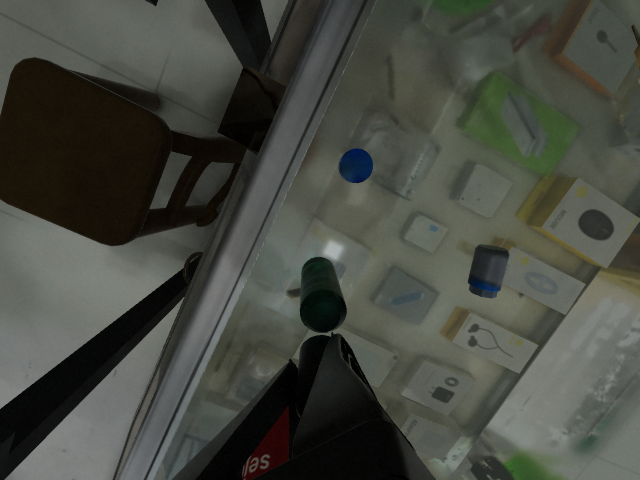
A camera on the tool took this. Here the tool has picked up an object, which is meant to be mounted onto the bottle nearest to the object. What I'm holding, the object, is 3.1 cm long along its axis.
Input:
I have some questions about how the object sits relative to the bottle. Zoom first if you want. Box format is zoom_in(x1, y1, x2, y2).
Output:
zoom_in(260, 280, 370, 390)
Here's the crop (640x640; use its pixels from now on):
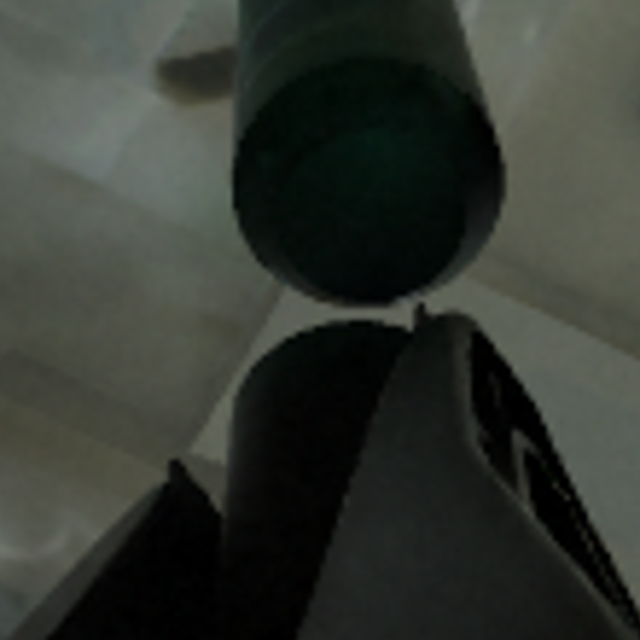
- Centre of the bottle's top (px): (373, 217)
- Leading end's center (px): (355, 429)
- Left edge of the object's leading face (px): (230, 441)
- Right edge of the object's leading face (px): (480, 417)
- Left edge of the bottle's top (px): (271, 229)
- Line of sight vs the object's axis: 37.7 deg
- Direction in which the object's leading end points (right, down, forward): [-0.02, -0.27, 0.96]
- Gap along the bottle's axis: 2.8 cm
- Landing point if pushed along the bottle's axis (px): (339, 255)

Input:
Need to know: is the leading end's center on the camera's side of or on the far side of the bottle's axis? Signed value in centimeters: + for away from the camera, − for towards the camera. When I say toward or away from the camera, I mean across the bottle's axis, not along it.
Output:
+0.4

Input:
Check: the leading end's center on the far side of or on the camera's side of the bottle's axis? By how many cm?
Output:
0.4 cm to the far side

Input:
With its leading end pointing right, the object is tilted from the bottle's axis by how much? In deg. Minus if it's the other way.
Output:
+2.0
